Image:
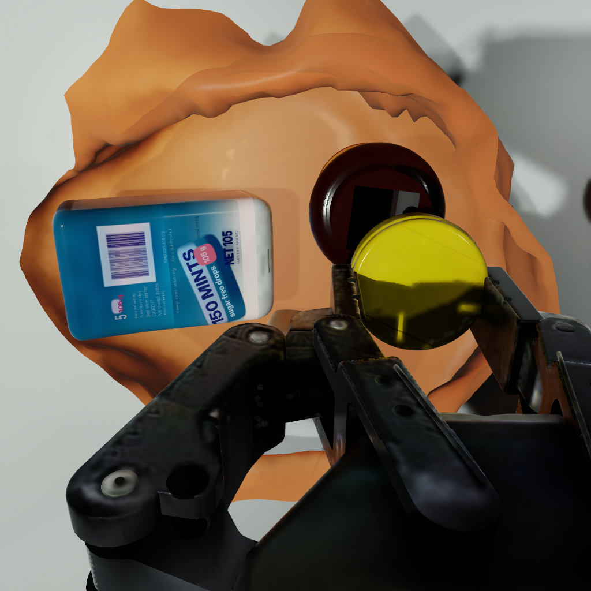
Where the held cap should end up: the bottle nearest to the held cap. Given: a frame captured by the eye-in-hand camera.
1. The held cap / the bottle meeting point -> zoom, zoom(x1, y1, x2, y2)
zoom(240, 110, 570, 440)
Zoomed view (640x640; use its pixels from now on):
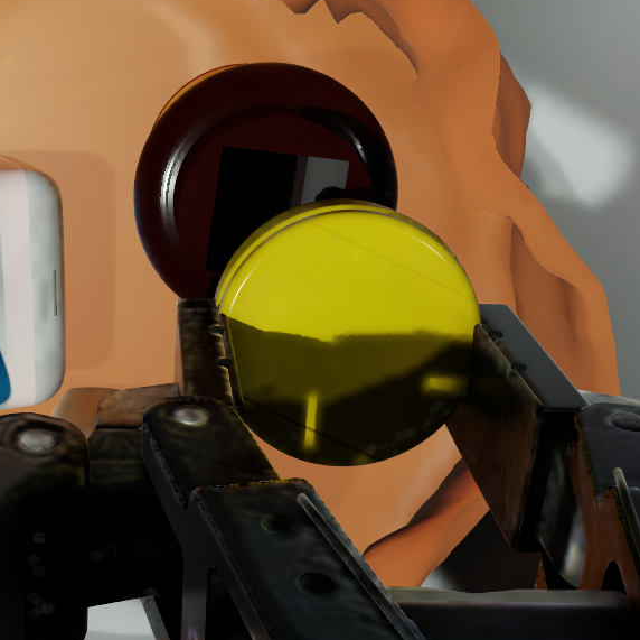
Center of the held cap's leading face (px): [334, 321]
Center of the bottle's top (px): [276, 216]
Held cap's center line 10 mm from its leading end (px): [343, 337]
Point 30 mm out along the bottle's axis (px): [294, 245]
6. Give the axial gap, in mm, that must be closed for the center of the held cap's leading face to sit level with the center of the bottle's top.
Hard to tell from nearly end-on: probably 1 to 20 mm. A look from the side would help.
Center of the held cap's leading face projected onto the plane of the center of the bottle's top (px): [327, 310]
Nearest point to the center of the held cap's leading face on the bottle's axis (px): [280, 223]
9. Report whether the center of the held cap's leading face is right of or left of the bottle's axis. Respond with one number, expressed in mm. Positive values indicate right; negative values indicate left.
9.4
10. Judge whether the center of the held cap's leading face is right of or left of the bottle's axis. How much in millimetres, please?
9.4 mm right
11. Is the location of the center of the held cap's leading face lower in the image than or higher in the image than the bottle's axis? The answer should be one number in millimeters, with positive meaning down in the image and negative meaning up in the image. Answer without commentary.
15.8
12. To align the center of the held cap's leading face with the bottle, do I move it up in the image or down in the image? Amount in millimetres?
15.8 mm up
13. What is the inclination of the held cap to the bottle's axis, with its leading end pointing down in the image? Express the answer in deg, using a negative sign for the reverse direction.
-1
